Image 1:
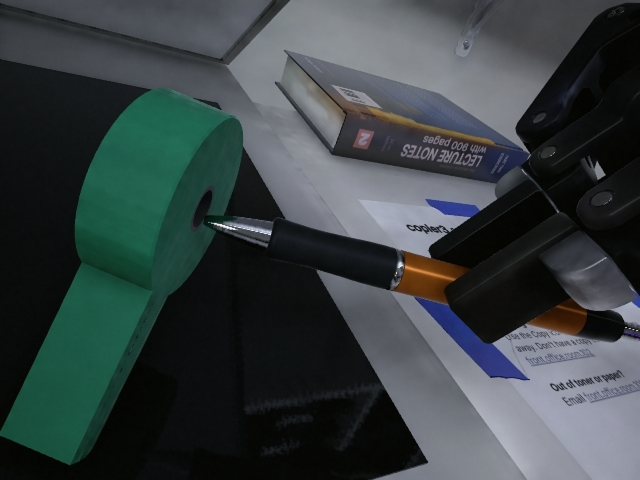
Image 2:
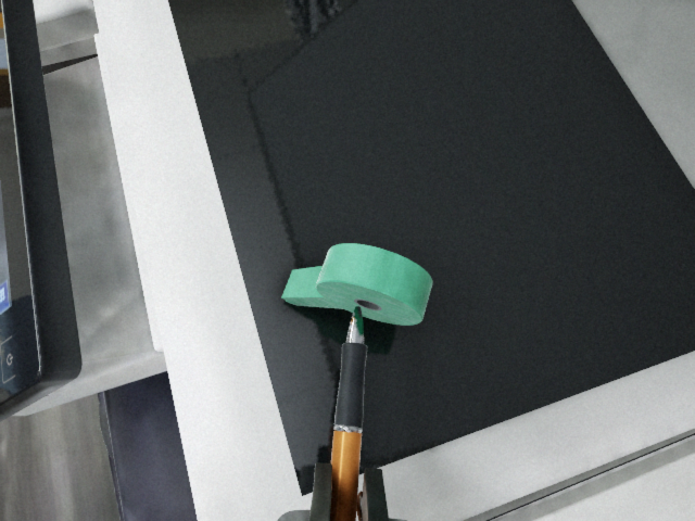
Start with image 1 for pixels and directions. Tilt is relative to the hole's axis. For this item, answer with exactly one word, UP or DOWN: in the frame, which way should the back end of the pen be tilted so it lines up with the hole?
DOWN
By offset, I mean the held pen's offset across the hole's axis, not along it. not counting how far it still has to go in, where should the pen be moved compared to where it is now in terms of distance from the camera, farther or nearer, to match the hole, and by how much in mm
farther, 3.2 mm
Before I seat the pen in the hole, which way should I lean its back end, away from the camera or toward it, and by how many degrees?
Toward the camera, by 10 degrees.
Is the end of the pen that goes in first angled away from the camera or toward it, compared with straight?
toward
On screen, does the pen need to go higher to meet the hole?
Yes
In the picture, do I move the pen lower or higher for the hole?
Move it higher in the picture.
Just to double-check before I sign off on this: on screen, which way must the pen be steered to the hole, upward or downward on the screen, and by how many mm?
Upward, 2.6 mm
